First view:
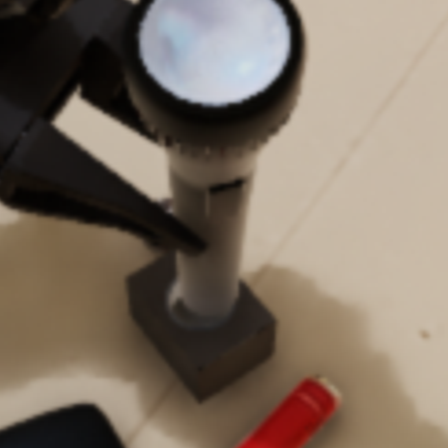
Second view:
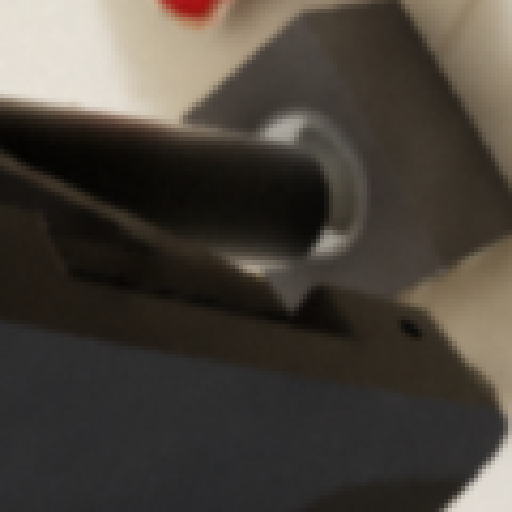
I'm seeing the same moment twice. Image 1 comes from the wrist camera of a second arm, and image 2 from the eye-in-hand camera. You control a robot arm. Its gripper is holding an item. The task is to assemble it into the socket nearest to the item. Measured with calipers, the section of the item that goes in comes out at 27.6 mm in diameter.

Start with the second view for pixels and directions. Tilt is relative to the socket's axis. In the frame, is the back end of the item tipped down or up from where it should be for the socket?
up
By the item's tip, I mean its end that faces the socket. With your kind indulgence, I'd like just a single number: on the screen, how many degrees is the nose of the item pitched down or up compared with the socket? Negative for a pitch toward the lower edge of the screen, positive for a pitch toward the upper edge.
-14°
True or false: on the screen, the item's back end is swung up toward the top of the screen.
True
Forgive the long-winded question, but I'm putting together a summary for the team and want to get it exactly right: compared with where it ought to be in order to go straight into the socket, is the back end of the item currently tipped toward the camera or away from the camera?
Toward
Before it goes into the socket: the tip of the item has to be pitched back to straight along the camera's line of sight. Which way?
Toward the lens
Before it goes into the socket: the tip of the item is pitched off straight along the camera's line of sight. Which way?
Away from the lens
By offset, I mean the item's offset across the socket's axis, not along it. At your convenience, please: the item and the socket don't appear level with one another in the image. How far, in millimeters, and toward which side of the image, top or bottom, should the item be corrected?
Toward the top, 2.2 mm
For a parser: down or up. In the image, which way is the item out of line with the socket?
down
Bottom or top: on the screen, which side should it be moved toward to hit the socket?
top
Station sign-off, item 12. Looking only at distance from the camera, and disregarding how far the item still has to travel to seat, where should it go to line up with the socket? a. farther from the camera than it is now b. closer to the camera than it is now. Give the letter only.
b
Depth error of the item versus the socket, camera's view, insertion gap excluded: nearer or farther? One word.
farther
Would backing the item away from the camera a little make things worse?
Yes
